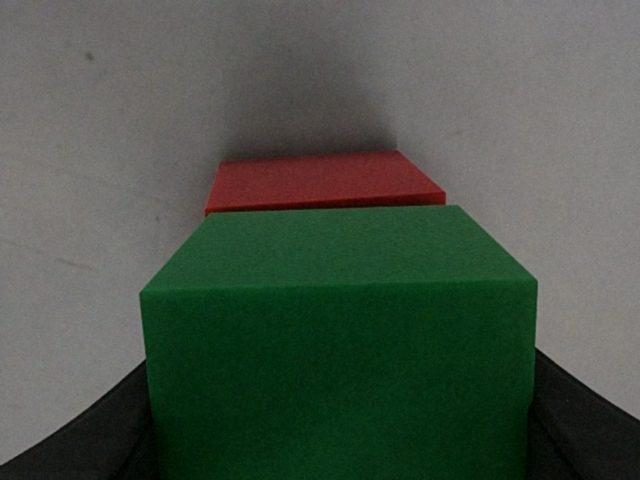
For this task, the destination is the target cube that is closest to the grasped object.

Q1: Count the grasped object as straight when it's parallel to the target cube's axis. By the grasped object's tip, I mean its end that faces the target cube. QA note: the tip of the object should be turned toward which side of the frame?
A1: Left

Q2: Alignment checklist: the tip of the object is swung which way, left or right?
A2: right

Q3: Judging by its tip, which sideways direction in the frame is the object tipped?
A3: Right

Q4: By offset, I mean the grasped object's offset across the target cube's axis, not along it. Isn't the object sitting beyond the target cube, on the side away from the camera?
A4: Yes

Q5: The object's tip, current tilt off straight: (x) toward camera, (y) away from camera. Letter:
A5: y
